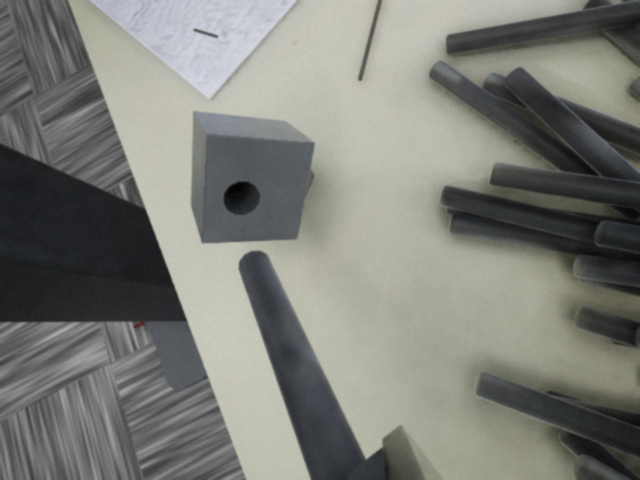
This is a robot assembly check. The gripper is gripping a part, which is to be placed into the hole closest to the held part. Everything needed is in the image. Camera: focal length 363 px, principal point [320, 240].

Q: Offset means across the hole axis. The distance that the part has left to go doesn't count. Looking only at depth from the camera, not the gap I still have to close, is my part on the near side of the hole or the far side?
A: It's on the far side.

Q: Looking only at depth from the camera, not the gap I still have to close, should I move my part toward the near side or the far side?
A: Toward the near side.

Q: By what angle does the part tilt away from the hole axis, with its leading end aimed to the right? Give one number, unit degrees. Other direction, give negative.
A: 2

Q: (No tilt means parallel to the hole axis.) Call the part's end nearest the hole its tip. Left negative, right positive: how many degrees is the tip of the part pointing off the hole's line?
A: 2°

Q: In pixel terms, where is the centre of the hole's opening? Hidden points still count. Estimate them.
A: [242, 198]

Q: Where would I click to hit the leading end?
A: [253, 261]

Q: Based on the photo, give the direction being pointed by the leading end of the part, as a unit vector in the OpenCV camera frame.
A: [-0.37, -0.50, 0.78]

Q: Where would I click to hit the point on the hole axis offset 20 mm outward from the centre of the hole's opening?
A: [256, 223]

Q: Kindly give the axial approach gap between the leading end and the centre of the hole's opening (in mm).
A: 18 mm

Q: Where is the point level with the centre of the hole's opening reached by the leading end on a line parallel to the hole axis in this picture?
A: [241, 235]

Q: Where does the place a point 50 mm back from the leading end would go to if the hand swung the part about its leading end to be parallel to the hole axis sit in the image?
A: [307, 374]
